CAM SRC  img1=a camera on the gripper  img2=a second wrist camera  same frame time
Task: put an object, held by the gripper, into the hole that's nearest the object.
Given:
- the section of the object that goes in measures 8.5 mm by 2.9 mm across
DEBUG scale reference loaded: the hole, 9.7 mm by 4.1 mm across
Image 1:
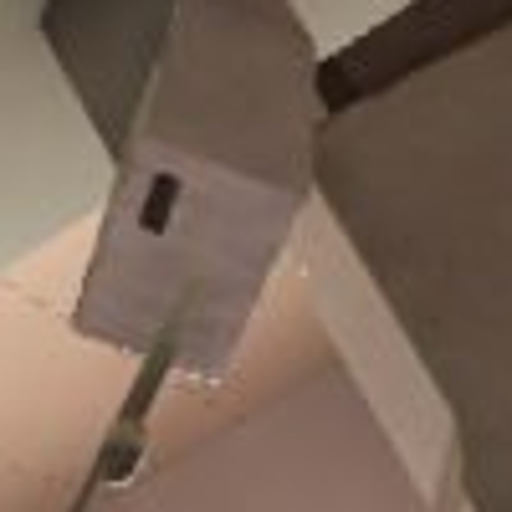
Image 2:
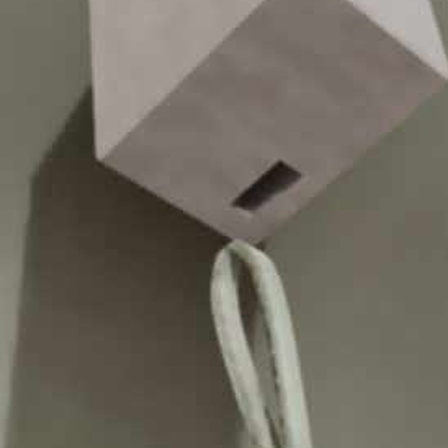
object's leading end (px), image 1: [197, 283]
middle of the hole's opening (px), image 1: [159, 203]
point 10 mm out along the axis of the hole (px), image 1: [151, 238]
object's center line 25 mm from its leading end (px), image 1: [151, 377]
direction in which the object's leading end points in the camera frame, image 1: [0.22, -0.57, 0.79]
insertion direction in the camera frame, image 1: [0.08, -0.64, 0.76]
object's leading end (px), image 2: [235, 250]
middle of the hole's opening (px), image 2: [265, 190]
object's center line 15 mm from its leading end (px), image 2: [260, 354]
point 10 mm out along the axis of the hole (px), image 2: [274, 244]
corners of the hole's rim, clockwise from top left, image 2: [228, 205], [279, 159], [303, 175], [252, 219]
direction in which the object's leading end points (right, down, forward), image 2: [-0.23, -0.84, 0.49]
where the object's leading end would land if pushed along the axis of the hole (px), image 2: [223, 159]
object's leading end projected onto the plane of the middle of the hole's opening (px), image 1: [207, 224]

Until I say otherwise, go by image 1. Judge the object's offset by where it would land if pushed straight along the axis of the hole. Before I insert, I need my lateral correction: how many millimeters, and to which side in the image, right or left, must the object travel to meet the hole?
7 mm, left

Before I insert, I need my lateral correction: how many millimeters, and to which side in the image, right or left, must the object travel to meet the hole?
7 mm, left

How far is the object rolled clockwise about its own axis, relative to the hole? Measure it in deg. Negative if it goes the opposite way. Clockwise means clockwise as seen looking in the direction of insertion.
1

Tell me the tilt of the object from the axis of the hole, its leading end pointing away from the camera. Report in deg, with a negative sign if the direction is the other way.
3

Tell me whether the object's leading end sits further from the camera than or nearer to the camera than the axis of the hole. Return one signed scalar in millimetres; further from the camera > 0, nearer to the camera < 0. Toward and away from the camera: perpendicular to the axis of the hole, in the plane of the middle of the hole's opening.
2

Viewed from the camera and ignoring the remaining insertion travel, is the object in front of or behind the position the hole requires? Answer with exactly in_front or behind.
behind

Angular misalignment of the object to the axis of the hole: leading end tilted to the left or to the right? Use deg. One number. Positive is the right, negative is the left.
9

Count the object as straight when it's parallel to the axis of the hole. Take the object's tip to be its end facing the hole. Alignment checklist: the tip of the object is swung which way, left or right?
right

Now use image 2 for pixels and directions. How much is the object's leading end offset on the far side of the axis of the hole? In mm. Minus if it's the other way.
-6

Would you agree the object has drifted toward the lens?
Yes
